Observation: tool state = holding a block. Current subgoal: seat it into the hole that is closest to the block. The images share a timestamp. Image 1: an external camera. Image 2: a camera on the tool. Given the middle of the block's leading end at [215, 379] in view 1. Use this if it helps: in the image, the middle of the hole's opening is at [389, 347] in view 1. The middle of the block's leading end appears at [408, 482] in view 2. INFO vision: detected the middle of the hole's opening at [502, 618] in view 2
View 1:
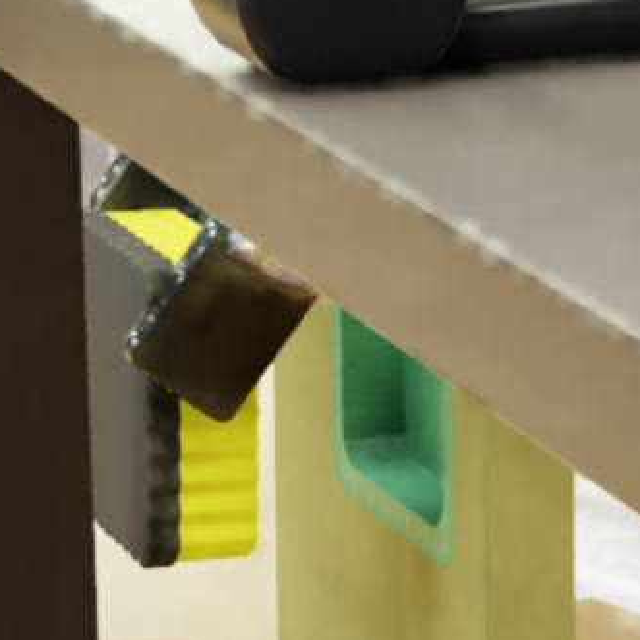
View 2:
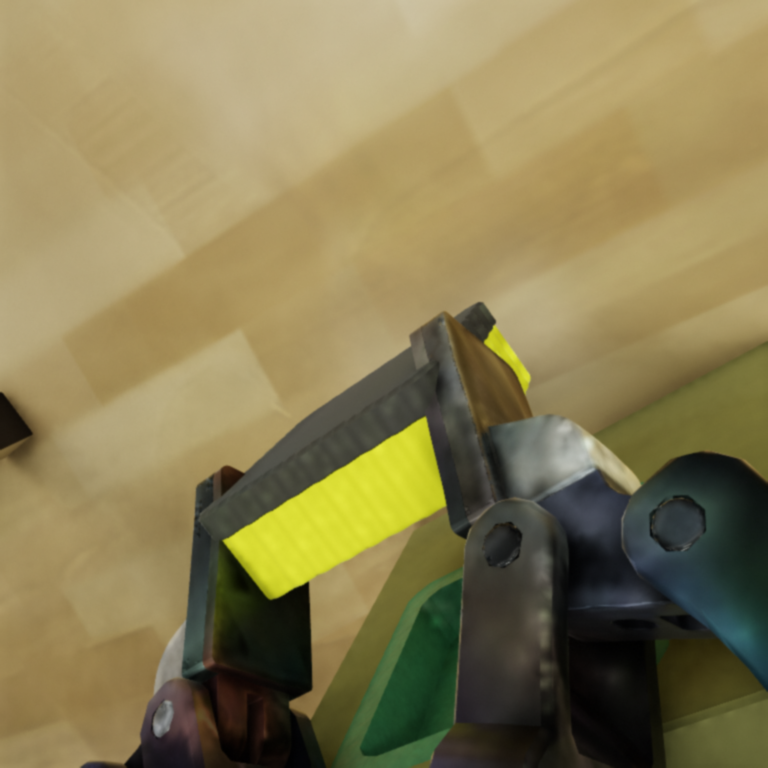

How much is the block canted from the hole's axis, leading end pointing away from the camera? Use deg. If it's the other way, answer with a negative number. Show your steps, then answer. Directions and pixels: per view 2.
If it were straight, the block would be seen about 78° from end-on
It's seen about 77° from end-on
Its back end leans 78 - 77 = 1° nearer to the camera, so its leading end points further from the camera
Answer: 1
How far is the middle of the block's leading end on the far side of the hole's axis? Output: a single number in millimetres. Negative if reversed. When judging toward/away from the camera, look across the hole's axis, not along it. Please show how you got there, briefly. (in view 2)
View 2: leading end at [408, 482], hole at [502, 618]
View 1: leading end at [215, 379], hole at [389, 347]
Let g be the gap along the axis, d the offset away from view 2's camera, and s the offset to the right in view 2
s ≈ 0.5 mm
In view 2 it looks 29.5 mm out along the axis: 0.91 g + 0.41 d = 29.5
In view 1 it looks 2.7 mm across the axis (down is positive): 0.97 d + 0.23 s = 2.7
Solving: g = 31.2 mm, d = 2.7 mm
Answer: 2.7
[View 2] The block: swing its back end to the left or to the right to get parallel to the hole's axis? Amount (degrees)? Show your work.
Leading end at [408, 482]
10 mm back along its center line: [377, 440]
If it were straight, that would be at [377, 439]
The difference has a component of 0.6 px to the left
At about 5.33 px/mm, that's 0.6 / 5.33 = 0.1 mm
Its back end leans asin(0.1 / 10) = 1° that way, so its leading end points to the right
Answer: Right, 1°
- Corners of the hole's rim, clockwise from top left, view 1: [338, 168], [439, 226], [443, 534], [343, 459]
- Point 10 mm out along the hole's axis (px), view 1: [333, 352]
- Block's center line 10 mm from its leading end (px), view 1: [158, 382]
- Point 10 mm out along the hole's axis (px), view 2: [472, 576]
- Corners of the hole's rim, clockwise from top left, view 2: [426, 595], [627, 497], [631, 658], [351, 765]
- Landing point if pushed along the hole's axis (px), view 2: [501, 612]
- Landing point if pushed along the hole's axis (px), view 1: [391, 363]
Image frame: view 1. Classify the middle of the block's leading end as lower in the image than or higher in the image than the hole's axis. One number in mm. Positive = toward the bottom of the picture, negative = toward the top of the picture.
2.7
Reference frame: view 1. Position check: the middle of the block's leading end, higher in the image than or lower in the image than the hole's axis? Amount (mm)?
Lower, 2.7 mm
